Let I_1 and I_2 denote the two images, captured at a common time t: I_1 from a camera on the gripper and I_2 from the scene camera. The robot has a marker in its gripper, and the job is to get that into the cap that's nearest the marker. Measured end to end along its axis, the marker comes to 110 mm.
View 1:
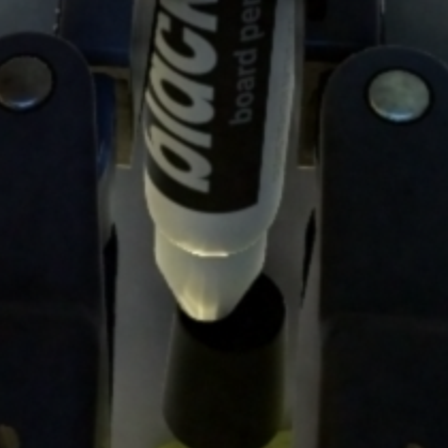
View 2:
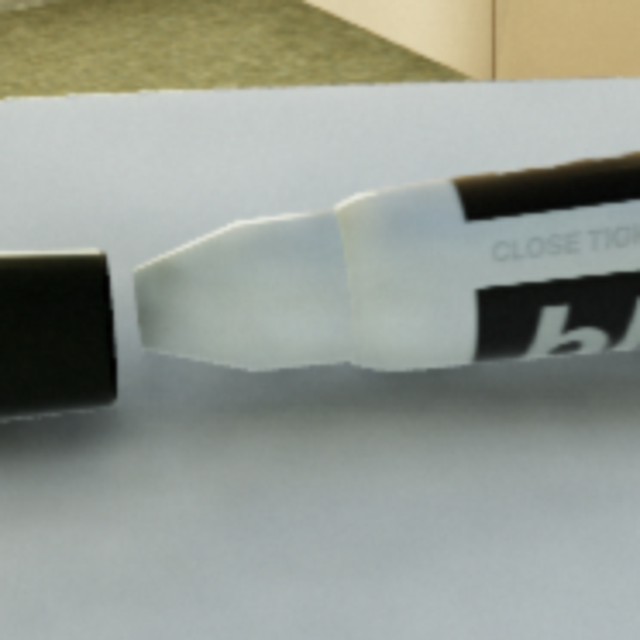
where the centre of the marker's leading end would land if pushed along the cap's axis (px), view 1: [206, 308]
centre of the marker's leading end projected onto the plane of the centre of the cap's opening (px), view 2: [108, 311]
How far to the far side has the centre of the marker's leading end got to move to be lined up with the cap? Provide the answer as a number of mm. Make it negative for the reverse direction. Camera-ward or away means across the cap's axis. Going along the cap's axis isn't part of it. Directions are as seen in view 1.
0.5
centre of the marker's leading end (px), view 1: [207, 295]
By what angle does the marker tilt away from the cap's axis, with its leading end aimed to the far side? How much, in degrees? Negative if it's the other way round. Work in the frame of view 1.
2
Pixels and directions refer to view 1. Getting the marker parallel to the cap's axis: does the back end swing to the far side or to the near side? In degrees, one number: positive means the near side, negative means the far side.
-2
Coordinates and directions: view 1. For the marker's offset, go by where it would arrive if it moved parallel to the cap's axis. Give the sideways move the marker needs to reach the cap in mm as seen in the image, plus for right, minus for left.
+3.4 mm
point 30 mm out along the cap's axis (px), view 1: [244, 157]
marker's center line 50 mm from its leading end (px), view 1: [221, 32]
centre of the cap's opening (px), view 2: [108, 328]
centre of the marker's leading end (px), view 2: [138, 308]
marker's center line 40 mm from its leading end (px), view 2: [595, 255]
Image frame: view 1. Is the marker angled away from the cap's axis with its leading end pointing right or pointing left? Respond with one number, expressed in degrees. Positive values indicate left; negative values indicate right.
-1
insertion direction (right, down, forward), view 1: [-0.03, 0.78, 0.62]
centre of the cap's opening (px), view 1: [231, 307]
